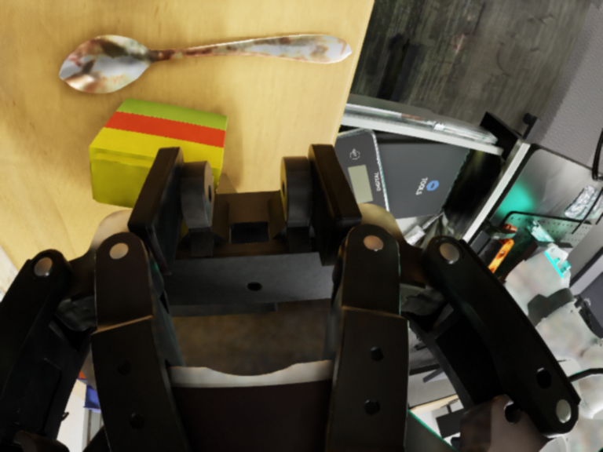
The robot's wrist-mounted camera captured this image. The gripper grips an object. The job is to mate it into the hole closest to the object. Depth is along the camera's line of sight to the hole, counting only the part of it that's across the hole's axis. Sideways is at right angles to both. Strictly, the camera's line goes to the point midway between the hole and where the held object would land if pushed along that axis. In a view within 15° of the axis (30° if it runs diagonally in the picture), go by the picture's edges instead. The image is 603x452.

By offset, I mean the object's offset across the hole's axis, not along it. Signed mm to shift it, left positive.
28.2 mm
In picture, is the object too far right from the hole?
Yes
